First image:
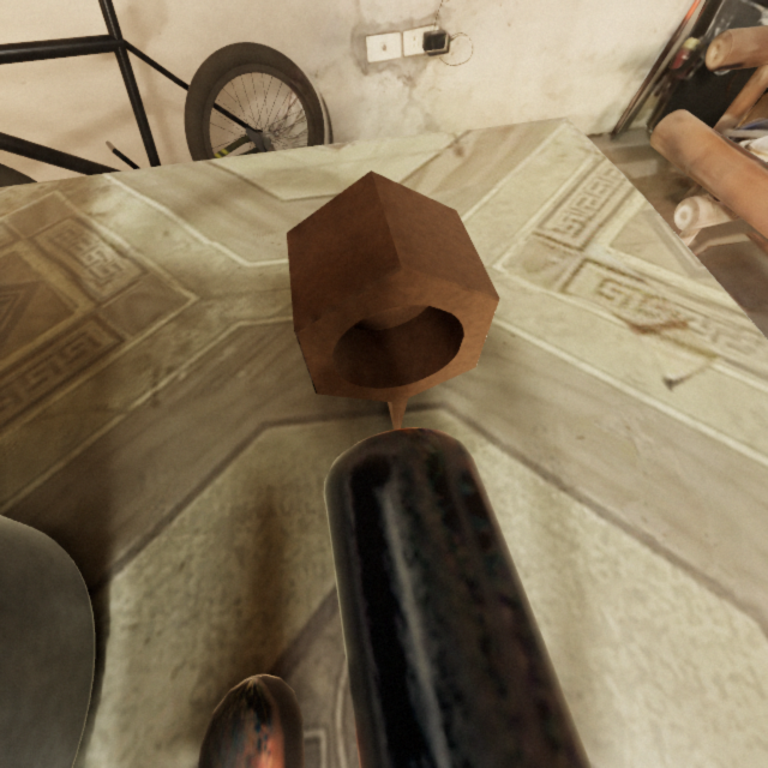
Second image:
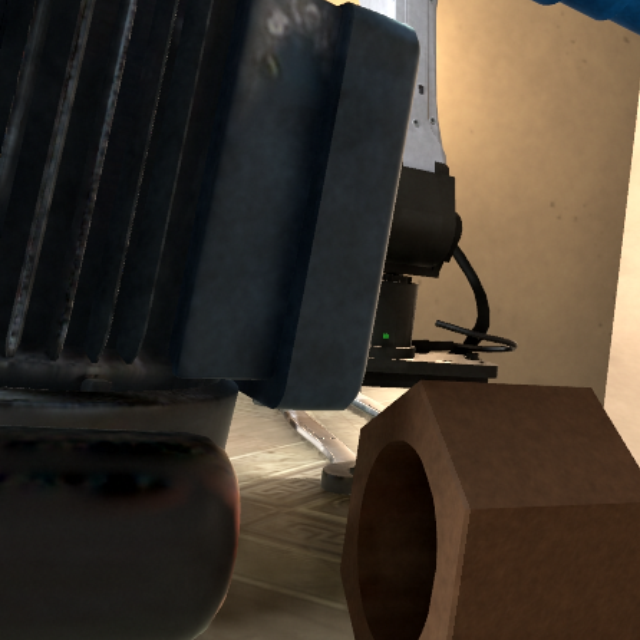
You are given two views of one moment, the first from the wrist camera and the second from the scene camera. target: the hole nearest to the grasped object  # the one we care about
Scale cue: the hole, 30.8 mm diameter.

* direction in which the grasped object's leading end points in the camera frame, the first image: [-0.20, -0.81, 0.55]
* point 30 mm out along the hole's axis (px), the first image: x=431, y=477
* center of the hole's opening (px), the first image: x=398, y=352
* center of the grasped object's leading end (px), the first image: x=392, y=450
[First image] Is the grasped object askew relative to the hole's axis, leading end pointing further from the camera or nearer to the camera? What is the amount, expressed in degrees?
2° further
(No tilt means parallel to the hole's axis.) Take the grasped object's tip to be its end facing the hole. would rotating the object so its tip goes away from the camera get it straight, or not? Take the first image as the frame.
no
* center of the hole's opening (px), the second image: x=393, y=544
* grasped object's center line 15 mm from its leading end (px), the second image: x=107, y=539
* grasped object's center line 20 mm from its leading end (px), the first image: x=417, y=558
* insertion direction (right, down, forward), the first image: [-0.19, -0.83, 0.52]
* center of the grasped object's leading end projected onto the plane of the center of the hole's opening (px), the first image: x=372, y=356
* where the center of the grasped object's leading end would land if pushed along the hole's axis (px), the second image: x=379, y=528
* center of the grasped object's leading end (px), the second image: x=224, y=536
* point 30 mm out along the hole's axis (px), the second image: x=179, y=557
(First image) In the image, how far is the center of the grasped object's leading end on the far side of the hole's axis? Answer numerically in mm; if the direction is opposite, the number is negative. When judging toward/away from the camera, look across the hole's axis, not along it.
-1.0
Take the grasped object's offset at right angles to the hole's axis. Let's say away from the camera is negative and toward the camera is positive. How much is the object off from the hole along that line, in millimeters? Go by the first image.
+1.0 mm
